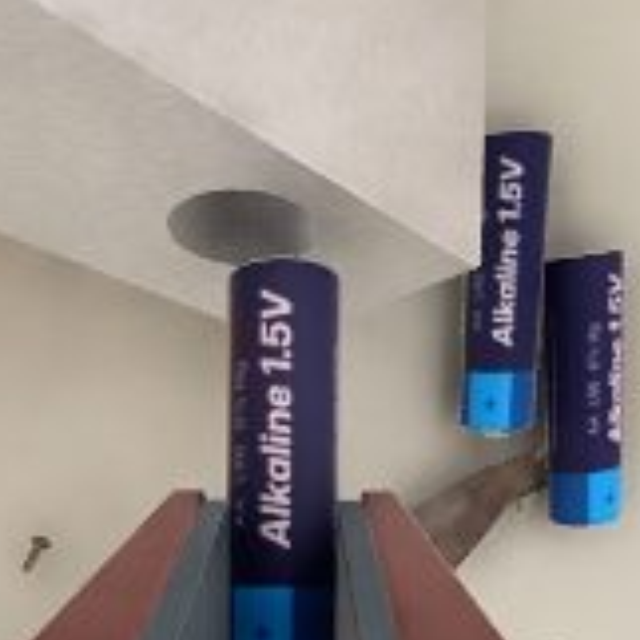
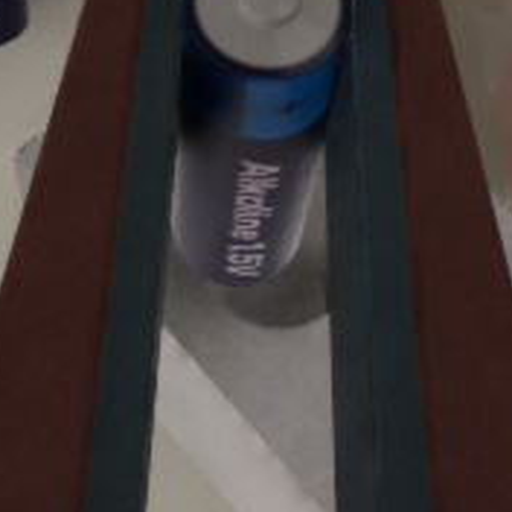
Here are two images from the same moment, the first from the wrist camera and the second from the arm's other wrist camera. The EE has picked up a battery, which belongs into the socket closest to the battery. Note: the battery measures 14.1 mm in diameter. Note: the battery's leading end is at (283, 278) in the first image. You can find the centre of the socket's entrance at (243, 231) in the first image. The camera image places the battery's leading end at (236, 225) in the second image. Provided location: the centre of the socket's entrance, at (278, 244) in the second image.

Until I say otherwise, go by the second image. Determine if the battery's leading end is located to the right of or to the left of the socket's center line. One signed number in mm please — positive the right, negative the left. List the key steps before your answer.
Leading end at (236, 225), socket at (278, 244)
Gap along the axis ≈ 5.7 mm
Pushed straight in, it lands at (233, 239)
Its miss has a component of 45.1 px to the left
Scale that way ≈ 8.88 px/mm
Offset = 45.1 / 8.88 = 5.1 mm
Answer: -5.1
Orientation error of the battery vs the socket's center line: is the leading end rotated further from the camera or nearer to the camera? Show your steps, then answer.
If it were straight, the battery would be seen about 17° from end-on
It's seen about 21° from end-on
Its rear end leans 21 - 17 = 4° further from the camera, so its leading end points nearer to the camera
Answer: Nearer
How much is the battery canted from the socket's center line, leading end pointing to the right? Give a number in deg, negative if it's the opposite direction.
2
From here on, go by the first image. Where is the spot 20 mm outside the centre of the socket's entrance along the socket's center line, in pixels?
(238, 391)
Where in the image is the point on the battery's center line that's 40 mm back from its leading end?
(282, 602)
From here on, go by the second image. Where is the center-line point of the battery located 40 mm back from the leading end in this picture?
(260, 53)
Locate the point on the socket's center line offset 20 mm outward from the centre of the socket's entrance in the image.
(297, 189)
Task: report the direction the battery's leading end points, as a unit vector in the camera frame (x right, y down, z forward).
[-0.08, 0.54, 0.84]
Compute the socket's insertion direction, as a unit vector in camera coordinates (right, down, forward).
[-0.10, 0.47, 0.88]
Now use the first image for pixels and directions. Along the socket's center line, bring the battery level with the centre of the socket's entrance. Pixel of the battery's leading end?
(285, 232)
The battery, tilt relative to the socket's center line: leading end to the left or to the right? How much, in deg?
Left, 1°
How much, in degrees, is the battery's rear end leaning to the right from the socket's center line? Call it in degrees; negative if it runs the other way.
1
